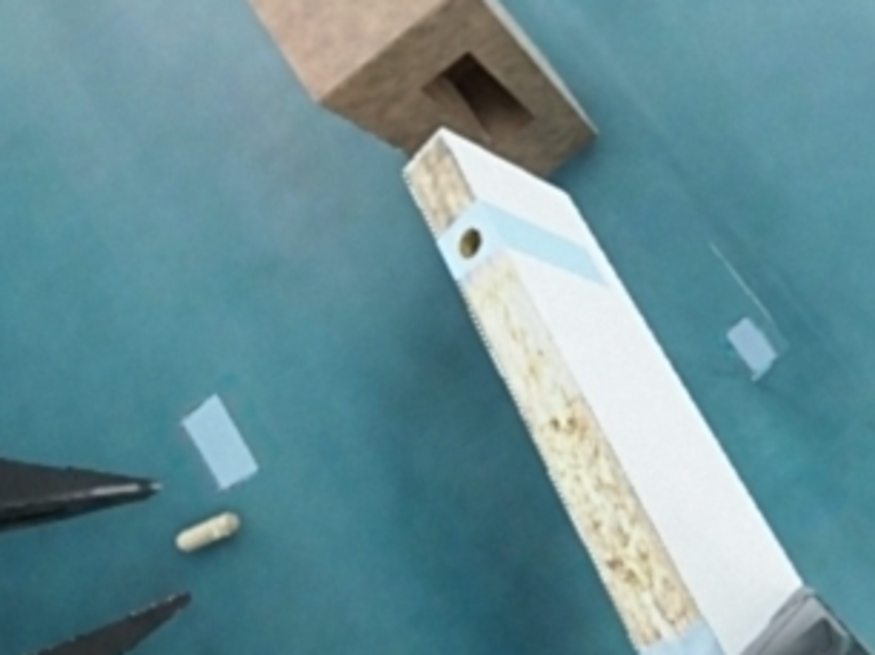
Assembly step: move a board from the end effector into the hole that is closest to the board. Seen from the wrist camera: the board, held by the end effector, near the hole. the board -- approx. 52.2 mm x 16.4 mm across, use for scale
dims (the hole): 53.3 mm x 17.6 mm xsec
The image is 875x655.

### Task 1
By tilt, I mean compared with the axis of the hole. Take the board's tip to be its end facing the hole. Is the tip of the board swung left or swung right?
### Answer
It's swung right.
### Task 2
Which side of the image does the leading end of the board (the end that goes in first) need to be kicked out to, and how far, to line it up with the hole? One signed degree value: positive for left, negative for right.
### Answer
3.6°
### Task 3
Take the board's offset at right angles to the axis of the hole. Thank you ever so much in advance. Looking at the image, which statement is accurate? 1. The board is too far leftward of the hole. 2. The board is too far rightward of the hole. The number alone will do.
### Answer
1
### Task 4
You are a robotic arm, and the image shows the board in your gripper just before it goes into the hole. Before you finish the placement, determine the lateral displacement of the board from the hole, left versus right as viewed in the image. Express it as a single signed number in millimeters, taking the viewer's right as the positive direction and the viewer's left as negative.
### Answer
-12 mm
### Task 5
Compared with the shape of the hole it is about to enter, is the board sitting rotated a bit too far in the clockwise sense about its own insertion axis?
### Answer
No
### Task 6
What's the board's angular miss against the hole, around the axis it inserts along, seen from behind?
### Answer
12.3 degrees counterclockwise
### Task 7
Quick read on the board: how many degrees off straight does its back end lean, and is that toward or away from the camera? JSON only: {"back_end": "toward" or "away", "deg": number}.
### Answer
{"back_end": "toward", "deg": 16.4}
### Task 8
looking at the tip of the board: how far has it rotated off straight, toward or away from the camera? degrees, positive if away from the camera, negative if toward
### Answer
+16.4°
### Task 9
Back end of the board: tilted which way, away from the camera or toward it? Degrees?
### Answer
Toward the camera, 16.4°
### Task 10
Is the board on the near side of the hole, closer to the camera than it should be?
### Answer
Yes
